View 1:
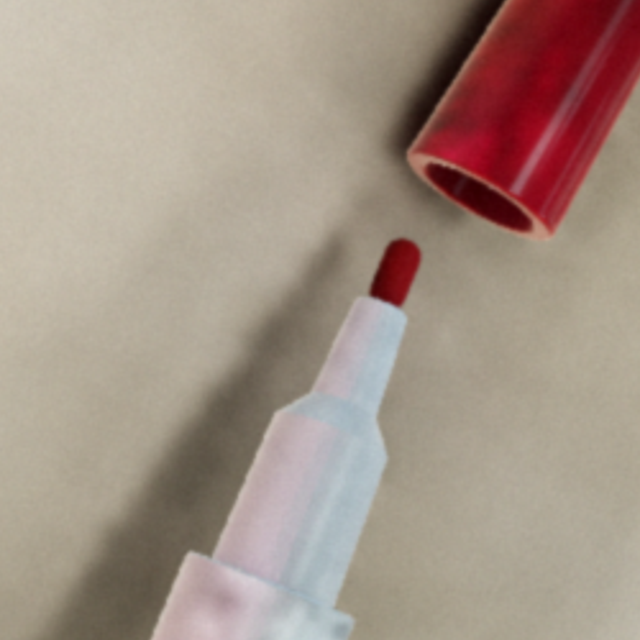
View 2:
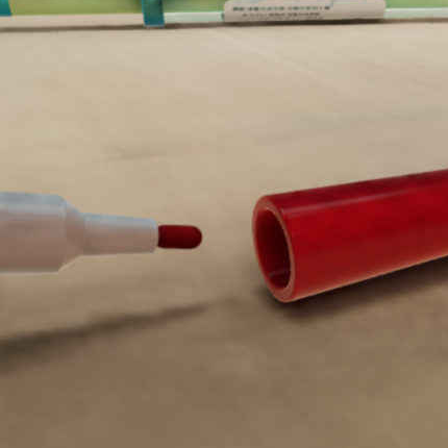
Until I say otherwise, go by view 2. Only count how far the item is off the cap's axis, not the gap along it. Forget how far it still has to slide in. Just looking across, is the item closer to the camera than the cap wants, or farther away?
farther away
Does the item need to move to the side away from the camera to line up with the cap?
No
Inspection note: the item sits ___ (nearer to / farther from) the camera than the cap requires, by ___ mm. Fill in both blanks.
Farther from, 5.9 mm
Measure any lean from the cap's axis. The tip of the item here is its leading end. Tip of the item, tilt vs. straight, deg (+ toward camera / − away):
-4°
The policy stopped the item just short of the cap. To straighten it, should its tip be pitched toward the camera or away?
Its tip should be pitched toward the camera.
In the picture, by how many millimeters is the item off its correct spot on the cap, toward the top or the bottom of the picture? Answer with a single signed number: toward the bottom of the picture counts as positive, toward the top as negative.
-4.1 mm
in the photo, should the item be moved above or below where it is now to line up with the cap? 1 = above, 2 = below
2
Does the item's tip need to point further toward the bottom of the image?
No
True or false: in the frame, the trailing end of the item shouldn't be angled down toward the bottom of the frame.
False
